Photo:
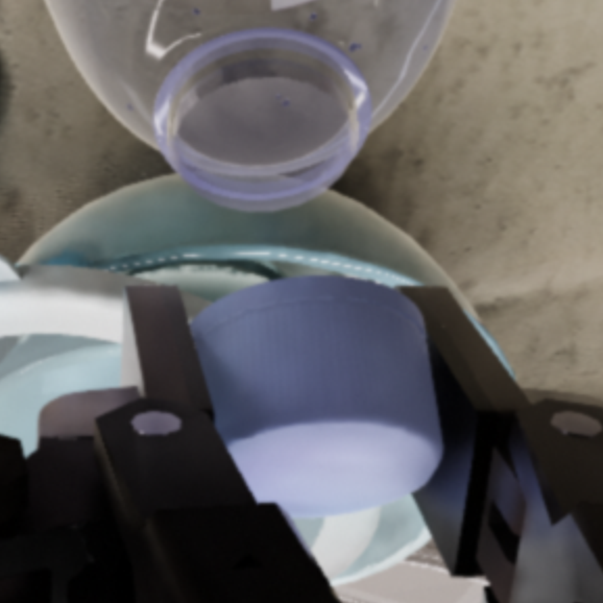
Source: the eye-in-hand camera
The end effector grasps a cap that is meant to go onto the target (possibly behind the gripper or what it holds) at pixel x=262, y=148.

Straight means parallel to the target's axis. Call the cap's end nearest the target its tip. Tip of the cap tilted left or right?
Left
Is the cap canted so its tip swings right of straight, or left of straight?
Left
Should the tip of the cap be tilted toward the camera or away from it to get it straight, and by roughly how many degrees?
Away from the camera, 10.7°
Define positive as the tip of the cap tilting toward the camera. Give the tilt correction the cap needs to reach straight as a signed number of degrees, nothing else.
-10.7
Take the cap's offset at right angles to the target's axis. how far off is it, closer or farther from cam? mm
farther, 5.9 mm
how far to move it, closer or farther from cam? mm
closer, 5.9 mm
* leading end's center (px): [301, 338]
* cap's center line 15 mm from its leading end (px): [314, 447]
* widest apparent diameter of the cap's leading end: 243 px
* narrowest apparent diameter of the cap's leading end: 117 px
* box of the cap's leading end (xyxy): [181, 273, 423, 393]
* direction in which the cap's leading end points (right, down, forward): [-0.02, -0.85, 0.53]
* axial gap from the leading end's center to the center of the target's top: 29.7 mm
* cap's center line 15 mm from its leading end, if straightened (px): [310, 436]
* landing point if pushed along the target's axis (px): [286, 177]
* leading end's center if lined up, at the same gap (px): [274, 309]
